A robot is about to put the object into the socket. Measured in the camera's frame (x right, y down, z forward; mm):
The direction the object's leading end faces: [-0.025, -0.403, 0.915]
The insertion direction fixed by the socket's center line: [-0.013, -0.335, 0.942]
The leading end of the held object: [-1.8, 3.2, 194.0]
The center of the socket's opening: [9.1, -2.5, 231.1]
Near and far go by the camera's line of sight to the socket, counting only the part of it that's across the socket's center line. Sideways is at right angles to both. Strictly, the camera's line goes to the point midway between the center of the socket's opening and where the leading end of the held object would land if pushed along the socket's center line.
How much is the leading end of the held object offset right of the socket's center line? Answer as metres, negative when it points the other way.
-0.0107
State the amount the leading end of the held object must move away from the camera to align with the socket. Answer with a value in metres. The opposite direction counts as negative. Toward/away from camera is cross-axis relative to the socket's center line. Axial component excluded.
0.0081
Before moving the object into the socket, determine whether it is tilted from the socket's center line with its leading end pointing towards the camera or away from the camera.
towards
